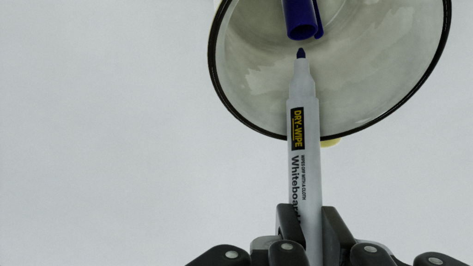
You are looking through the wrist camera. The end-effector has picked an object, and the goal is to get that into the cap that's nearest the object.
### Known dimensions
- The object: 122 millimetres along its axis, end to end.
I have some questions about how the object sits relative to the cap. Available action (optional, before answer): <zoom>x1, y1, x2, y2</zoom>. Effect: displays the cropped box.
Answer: <zoom>250, 0, 350, 100</zoom>
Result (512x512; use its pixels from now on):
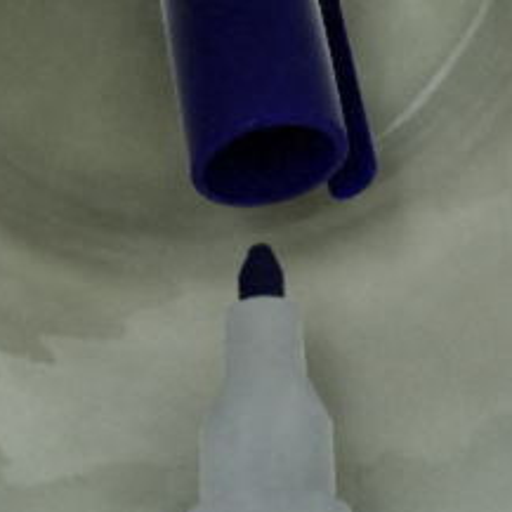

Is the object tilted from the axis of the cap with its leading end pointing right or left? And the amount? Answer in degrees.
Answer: right, 7.6°

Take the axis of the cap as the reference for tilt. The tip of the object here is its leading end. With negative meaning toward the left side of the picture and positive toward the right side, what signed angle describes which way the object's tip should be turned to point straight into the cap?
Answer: -7.6°
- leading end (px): (259, 244)
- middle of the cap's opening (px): (269, 164)
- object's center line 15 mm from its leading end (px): (264, 384)
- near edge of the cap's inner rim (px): (263, 128)
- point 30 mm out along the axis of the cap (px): (320, 438)
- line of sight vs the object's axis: 61.2°
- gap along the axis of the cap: 8.4 mm
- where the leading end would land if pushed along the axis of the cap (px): (246, 170)
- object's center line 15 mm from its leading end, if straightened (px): (285, 381)
